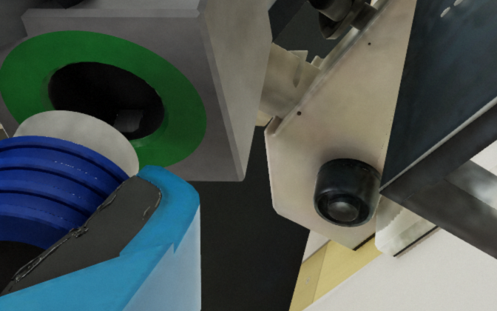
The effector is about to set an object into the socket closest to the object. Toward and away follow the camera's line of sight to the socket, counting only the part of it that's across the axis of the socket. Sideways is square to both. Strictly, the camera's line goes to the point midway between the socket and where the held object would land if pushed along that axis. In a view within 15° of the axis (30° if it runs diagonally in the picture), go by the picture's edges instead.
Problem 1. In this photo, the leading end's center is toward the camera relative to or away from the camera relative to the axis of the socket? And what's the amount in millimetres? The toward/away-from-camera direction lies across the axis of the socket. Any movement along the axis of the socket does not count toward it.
Toward, 4.1 mm
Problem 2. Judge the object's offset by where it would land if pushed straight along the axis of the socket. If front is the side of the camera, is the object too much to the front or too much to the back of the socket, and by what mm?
Too much to the front, 4.1 mm.
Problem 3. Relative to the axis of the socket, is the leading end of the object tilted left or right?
Right
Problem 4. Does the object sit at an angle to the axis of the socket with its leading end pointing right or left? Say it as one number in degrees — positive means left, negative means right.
-3
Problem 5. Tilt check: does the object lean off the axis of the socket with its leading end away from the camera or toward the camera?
Away
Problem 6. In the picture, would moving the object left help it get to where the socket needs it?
No
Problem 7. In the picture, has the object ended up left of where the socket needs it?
Yes
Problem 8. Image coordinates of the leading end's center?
(78, 153)
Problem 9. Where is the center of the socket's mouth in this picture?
(104, 107)
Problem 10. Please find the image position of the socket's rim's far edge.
(91, 141)
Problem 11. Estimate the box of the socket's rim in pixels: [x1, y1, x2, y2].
[41, 63, 165, 145]
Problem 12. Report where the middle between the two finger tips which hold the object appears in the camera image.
(54, 216)
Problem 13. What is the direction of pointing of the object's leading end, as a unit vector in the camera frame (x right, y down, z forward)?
[0.03, -0.67, 0.74]
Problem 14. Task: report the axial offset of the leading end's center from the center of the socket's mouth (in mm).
21.3 mm
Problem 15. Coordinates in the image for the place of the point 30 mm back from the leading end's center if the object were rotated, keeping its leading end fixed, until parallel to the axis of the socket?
(41, 250)
